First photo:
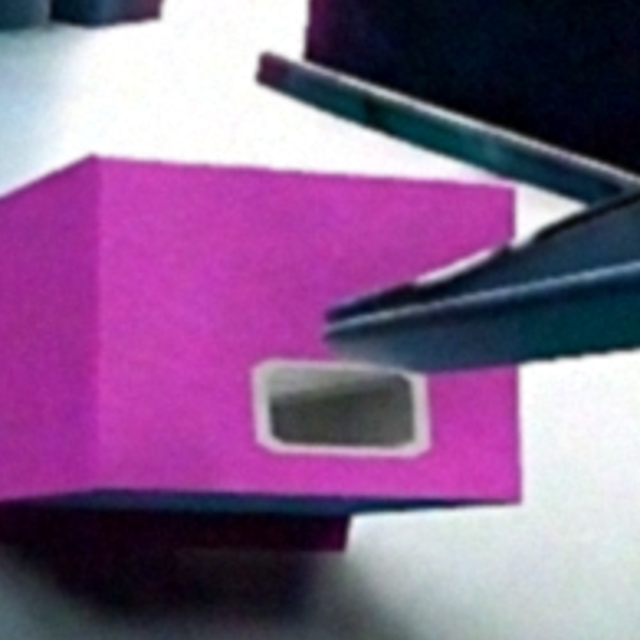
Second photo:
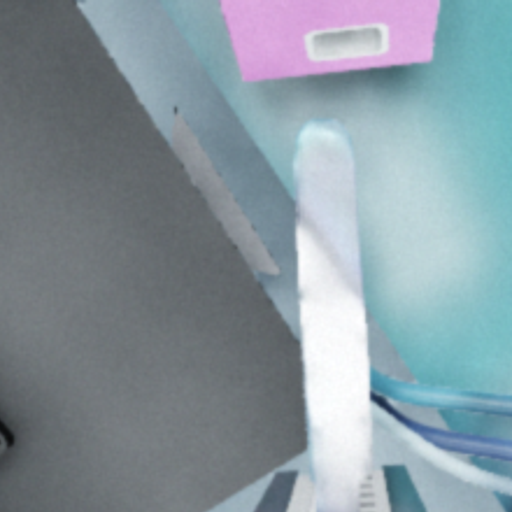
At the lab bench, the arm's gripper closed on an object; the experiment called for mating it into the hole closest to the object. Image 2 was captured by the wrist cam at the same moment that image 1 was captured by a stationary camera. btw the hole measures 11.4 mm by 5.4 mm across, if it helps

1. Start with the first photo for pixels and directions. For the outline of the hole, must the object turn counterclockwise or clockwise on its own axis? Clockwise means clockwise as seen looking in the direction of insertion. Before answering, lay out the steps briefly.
Across its leading end, its midline runs from [364, 365] to [371, 318]
Matched to the hole, that would run from [368, 365] to [367, 317]
So it's rolled about 10° clockwise
Answer: Counterclockwise

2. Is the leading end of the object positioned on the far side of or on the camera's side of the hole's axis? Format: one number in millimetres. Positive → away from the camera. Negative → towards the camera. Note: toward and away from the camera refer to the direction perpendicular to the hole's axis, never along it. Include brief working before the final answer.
The first photo: leading end at [368, 341], hole at [341, 408]
The second photo: leading end at [321, 124], hole at [347, 43]
Let g be the gap along the axis, d the offset away from the first photo's camera, and s the offset downward in the first photo
s ≈ -4.1 mm
In the first photo it looks 2.4 mm out along the axis: 0.43 g + 0.9 d + 0.02 s = 2.4
In the second photo it looks 9.8 mm out along the axis: 0.8 g - 0.11 d + 0.59 s = 9.8
Solving: g = 14.7 mm, d = -4.3 mm
Answer: -4.3

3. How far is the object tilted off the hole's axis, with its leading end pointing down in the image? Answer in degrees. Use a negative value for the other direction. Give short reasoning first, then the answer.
Leading end at [368, 341]
30 mm back along its center line: [602, 285]
If it were straight, that would be at [608, 291]
The difference has a component of 6.5 px up in the image
At about 18.49 px/mm, that's 6.5 / 18.49 = 0.4 mm
Its rear end leans asin(0.4 / 30) = 1° that way, so its leading end points down in the image
Answer: +1
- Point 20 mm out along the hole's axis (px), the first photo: [475, 387]
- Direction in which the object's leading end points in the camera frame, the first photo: [-0.29, 0.19, 0.94]
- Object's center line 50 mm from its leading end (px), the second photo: [340, 438]
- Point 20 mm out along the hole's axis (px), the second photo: [355, 165]
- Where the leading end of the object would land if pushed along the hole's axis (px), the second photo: [315, 31]
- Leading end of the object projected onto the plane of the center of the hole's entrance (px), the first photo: [277, 360]

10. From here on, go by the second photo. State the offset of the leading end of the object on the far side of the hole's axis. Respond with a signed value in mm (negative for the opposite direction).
-3.1

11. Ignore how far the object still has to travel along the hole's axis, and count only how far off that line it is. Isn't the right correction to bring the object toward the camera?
No
